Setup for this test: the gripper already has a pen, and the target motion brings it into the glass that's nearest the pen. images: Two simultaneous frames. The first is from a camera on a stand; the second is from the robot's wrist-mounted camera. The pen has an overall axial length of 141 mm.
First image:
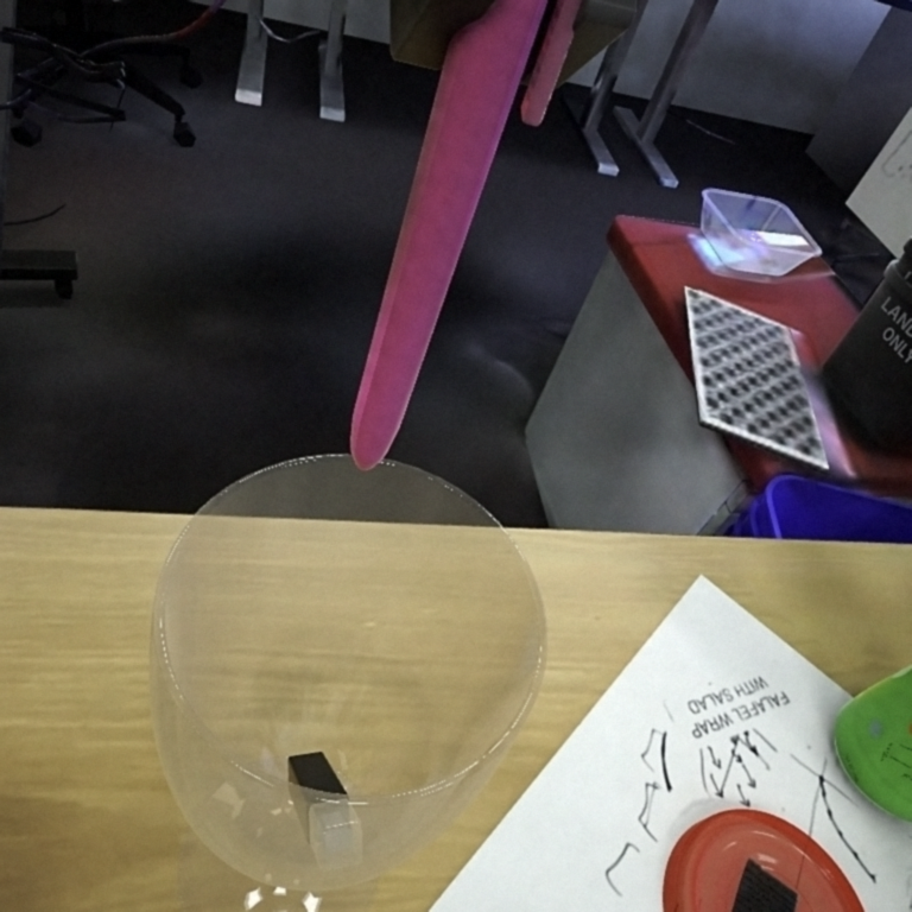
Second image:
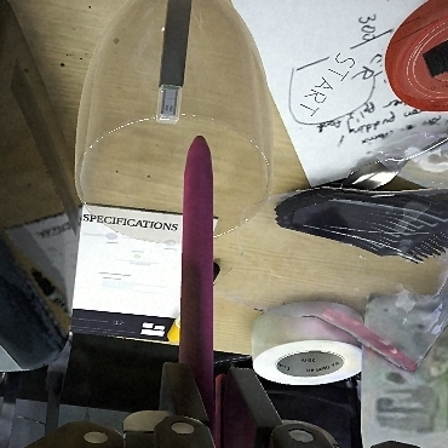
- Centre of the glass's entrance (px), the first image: (363, 598)
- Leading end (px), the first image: (363, 467)
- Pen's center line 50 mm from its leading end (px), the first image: (413, 301)
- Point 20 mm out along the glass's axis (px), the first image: (382, 541)
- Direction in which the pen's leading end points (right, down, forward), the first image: [-0.27, 0.59, 0.76]
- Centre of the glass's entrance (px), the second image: (172, 188)
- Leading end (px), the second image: (199, 136)
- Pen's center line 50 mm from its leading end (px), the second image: (198, 262)
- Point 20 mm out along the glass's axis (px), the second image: (171, 228)
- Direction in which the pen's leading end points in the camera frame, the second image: [0.07, -0.90, 0.42]
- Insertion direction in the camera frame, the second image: [0.06, -0.86, 0.50]
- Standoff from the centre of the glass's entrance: 3 mm
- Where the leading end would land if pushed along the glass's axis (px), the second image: (199, 130)
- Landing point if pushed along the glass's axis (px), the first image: (361, 474)
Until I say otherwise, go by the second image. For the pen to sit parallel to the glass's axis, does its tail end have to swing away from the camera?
No
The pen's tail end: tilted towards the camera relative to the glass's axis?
No
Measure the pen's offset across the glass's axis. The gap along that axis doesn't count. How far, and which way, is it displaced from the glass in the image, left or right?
10 mm right
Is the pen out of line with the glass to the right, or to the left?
right
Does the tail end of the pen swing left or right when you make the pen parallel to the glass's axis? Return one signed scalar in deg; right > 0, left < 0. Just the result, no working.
+0.9
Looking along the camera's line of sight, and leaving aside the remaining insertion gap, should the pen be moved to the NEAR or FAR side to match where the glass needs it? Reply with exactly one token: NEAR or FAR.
FAR
